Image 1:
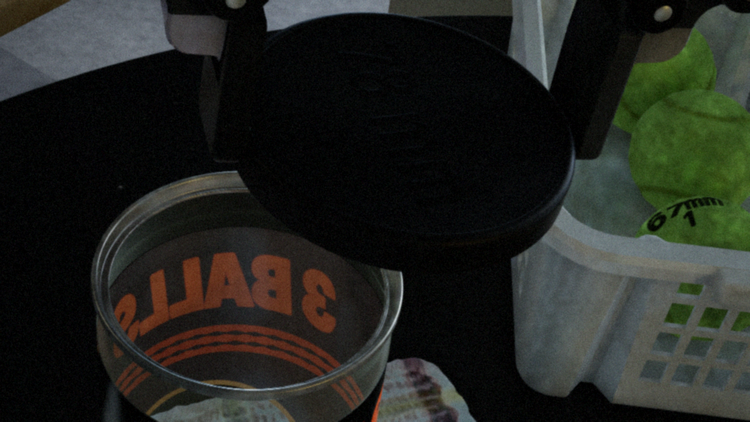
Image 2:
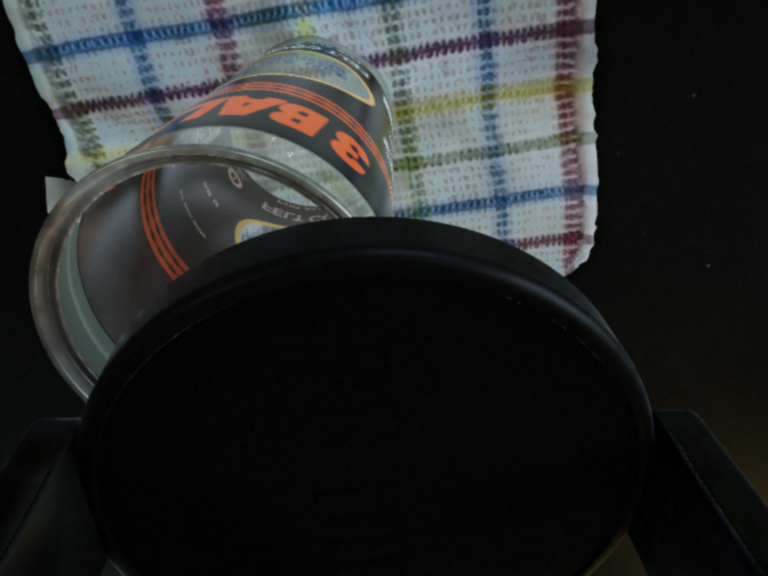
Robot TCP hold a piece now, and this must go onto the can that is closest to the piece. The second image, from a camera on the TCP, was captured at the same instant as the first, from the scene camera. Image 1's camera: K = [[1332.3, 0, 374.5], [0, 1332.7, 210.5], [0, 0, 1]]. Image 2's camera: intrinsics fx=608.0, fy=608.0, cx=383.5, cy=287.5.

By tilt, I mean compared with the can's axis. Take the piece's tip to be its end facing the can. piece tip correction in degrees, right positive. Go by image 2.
4

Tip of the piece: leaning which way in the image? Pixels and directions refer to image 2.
Left

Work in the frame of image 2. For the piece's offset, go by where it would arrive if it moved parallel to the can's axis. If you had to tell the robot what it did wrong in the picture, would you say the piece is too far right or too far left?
I'd say it's too far right.

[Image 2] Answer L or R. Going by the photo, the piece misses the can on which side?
R

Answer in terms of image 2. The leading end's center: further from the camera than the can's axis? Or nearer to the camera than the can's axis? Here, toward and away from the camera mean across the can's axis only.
Nearer

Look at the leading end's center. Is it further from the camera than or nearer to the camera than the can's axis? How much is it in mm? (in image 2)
Nearer, 9 mm

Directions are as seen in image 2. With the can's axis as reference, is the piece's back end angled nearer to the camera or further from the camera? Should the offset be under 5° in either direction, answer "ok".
ok

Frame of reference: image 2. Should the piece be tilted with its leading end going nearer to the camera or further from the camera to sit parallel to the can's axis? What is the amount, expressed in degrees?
Further, 1°
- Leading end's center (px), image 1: [398, 147]
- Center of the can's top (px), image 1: [249, 272]
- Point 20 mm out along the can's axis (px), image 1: [254, 212]
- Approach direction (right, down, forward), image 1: [-0.12, 0.73, 0.67]
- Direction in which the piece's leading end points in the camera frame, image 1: [-0.19, 0.70, 0.68]
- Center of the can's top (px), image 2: [215, 327]
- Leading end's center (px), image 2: [369, 455]
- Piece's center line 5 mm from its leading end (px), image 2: [371, 481]
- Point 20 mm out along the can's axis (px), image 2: [187, 388]
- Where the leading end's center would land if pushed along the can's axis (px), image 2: [374, 326]
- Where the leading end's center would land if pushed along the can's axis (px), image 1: [379, 260]

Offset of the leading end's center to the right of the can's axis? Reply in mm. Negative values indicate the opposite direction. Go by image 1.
+31
